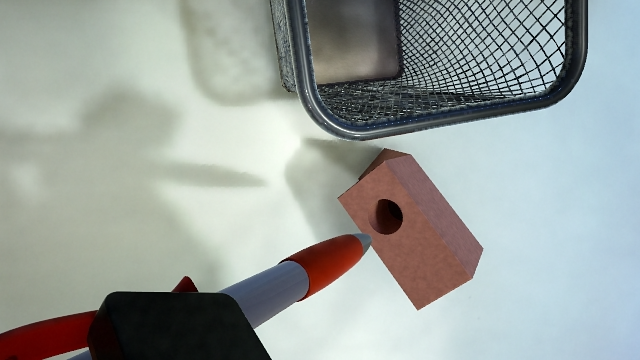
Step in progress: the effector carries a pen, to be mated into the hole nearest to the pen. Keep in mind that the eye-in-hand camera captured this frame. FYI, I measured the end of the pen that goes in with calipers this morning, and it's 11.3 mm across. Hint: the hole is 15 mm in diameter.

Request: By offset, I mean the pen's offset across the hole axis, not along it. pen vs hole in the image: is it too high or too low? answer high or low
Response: low

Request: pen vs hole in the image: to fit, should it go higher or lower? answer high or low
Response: high

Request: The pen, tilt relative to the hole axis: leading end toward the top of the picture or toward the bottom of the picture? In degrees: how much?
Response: down, 3°

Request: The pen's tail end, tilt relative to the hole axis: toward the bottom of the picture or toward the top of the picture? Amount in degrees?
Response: up, 3°

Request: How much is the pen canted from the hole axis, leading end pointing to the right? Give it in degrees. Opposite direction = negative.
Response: 0
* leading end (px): [366, 239]
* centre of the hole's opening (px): [385, 216]
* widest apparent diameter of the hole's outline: 37 px
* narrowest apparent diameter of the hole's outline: 34 px
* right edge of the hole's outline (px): [402, 218]
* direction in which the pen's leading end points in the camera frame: [0.43, -0.06, 0.90]
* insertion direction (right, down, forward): [0.43, -0.11, 0.89]
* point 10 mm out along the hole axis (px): [377, 221]
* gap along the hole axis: 24.5 mm
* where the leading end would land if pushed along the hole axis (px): [386, 225]
